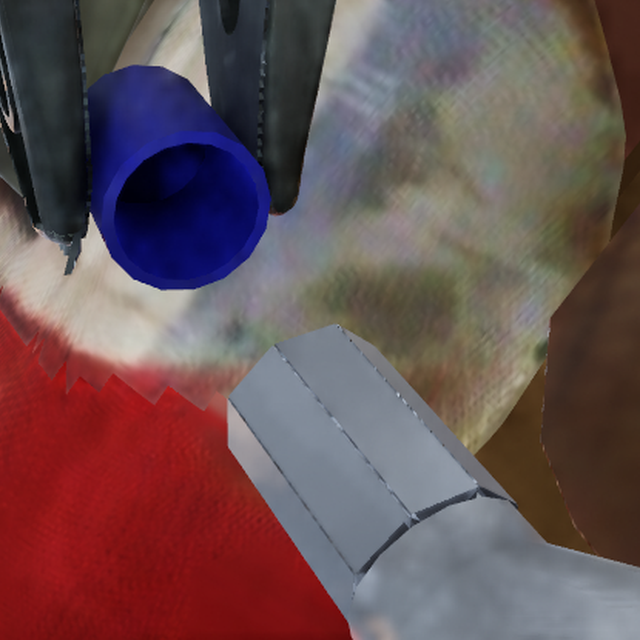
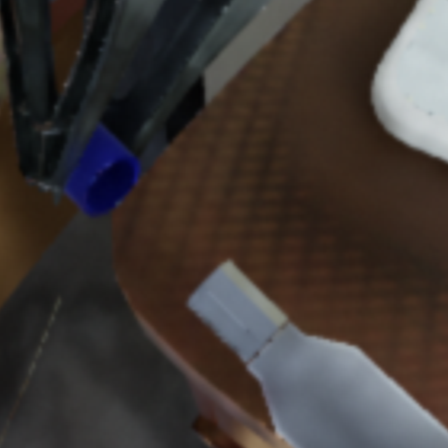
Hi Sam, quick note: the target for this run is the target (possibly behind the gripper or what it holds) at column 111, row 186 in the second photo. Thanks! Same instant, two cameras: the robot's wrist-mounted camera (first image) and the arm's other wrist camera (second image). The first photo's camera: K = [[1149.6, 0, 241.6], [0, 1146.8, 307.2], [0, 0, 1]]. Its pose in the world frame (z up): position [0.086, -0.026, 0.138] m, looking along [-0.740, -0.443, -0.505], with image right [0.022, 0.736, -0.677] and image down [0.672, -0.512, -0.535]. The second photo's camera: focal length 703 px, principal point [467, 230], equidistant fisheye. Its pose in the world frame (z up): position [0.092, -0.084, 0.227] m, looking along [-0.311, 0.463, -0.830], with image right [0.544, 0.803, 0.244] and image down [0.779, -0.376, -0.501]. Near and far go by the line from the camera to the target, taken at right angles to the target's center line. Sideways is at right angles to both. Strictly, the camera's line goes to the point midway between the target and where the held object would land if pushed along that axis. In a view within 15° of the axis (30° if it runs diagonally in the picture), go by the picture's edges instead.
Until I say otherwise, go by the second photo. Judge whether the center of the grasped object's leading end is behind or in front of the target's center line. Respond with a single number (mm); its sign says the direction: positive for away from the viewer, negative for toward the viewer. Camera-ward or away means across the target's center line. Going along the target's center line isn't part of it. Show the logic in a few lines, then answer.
The second photo: leading end at [208, 282], target at [111, 186]
The first photo: leading end at [301, 396], target at [186, 213]
Let g be the gap along the axis, d the offset away from the second photo's camera, and s the offset downward in the second photo
s ≈ 0.2 mm
In the second photo it looks 29.7 mm out along the axis: 0.86 g + 0.5 d = 29.7
In the first photo it looks 0.0 mm across the axis (right is positive): 0.53 d - 0.85 s = 0.0
Solving: g = 34.3 mm, d = 0.3 mm
Answer: +0.3
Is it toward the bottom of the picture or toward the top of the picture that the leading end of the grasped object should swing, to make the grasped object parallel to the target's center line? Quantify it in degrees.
2° down
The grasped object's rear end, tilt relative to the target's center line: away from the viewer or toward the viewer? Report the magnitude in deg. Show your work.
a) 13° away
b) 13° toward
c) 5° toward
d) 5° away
If it were straight, the grasped object would be seen about 71° from end-on
It's seen about 84° from end-on
Its rear end leans 84 - 71 = 13° away from the viewer, so its leading end points toward the viewer
Answer: a
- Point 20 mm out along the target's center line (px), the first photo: [245, 306]
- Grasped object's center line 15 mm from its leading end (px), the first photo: [408, 530]
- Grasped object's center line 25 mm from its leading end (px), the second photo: [290, 362]
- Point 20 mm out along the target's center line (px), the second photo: [165, 240]
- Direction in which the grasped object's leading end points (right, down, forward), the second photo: [-0.71, -0.70, -0.10]
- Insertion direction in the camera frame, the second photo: [-0.78, -0.62, 0.10]
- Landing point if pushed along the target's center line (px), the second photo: [110, 187]
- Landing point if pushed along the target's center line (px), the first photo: [188, 215]
